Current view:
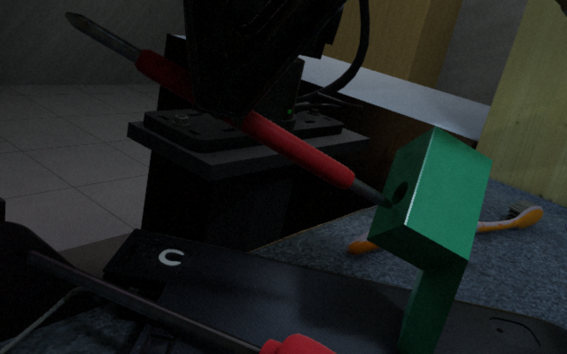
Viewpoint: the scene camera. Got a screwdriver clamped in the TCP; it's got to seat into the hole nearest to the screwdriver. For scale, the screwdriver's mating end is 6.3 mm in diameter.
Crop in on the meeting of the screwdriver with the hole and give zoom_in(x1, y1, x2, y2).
zoom_in(300, 140, 450, 290)
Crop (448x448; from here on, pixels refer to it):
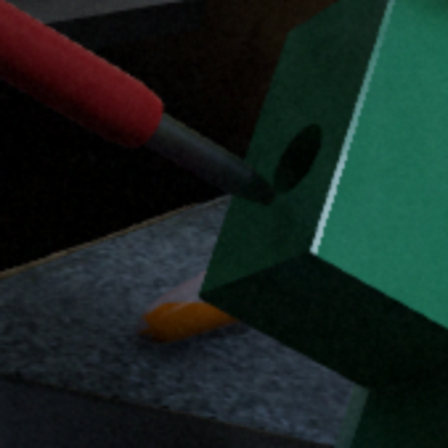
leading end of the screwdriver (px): (270, 197)
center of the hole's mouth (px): (297, 159)
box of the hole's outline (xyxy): [272, 123, 322, 194]
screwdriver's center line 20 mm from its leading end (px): (117, 107)
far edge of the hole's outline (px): (283, 152)
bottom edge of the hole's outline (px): (276, 194)
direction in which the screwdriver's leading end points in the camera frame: [0.82, 0.46, 0.35]
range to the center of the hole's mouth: 16.7 cm
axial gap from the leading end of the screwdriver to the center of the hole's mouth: 1 mm
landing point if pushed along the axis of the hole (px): (279, 202)
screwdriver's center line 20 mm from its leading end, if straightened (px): (105, 104)

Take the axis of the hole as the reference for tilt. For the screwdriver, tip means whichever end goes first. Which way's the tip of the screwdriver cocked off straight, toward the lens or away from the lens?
Away

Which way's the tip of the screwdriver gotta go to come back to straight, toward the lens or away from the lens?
Toward
